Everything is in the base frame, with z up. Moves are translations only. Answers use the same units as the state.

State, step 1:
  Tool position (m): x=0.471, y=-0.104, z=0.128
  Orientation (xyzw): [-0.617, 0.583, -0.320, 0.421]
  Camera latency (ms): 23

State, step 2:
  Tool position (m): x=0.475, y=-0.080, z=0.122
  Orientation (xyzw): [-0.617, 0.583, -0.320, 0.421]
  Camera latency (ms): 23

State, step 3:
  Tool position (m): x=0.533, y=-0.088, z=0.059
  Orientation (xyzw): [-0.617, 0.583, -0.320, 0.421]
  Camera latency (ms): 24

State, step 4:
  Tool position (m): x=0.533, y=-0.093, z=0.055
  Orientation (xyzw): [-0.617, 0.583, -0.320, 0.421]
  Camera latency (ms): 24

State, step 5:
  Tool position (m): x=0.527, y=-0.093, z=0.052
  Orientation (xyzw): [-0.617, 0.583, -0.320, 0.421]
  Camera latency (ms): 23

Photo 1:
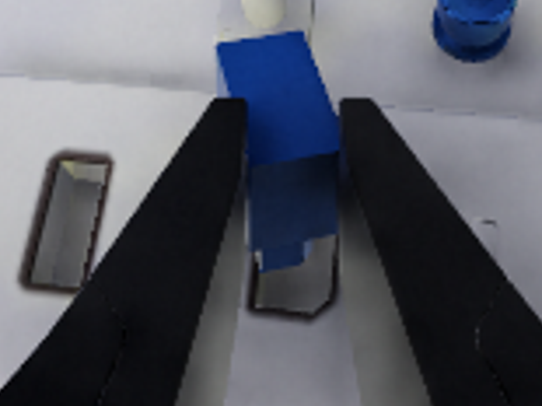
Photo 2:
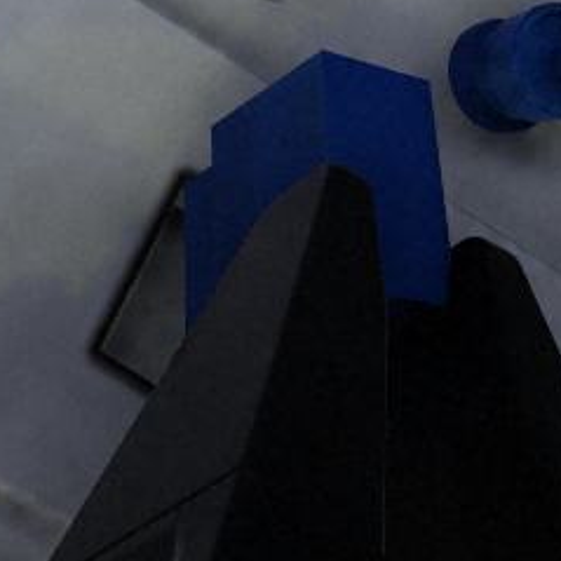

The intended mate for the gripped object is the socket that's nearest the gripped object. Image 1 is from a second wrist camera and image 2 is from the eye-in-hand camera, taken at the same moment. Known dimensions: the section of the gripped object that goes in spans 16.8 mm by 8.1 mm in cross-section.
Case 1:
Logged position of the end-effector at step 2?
x=0.475, y=-0.080, z=0.122
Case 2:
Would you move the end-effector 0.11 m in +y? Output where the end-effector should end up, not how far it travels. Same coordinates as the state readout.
x=0.527, y=0.017, z=0.052
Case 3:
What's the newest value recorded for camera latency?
23 ms
